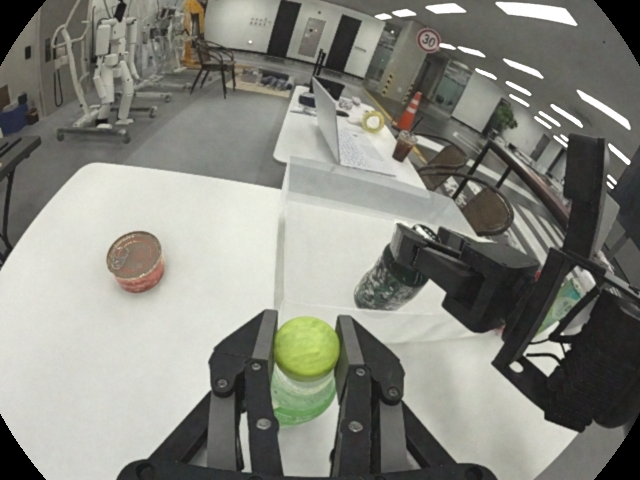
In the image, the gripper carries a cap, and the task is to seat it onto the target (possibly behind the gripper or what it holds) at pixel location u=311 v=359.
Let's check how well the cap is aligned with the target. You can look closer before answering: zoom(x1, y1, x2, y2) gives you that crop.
zoom(250, 300, 360, 410)
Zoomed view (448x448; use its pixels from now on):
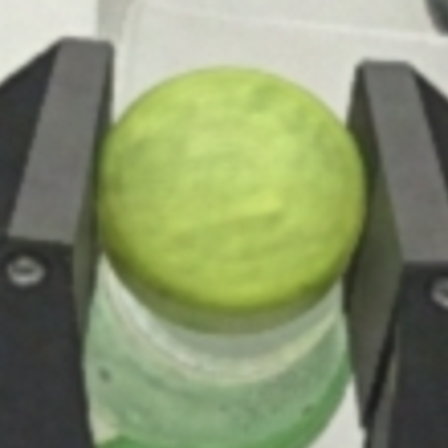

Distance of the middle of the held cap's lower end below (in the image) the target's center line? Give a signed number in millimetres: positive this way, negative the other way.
-2.3

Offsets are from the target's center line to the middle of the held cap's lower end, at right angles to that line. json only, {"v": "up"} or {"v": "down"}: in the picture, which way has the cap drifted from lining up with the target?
{"v": "up"}

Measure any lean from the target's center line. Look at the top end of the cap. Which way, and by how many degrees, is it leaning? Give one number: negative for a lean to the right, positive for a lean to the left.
+10°

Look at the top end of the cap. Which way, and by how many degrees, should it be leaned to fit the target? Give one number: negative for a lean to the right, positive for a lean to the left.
-10°
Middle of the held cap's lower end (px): (226, 213)
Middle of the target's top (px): (251, 243)
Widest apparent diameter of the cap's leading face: 260 px
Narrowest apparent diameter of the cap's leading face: 236 px
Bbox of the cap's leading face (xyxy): [96, 100, 355, 336]
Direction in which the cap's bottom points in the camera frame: [-0.10, 0.71, 0.70]
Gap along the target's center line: 3.5 mm
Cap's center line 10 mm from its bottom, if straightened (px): (248, 186)
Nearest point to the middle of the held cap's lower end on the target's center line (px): (258, 235)
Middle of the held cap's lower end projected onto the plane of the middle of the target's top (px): (220, 222)
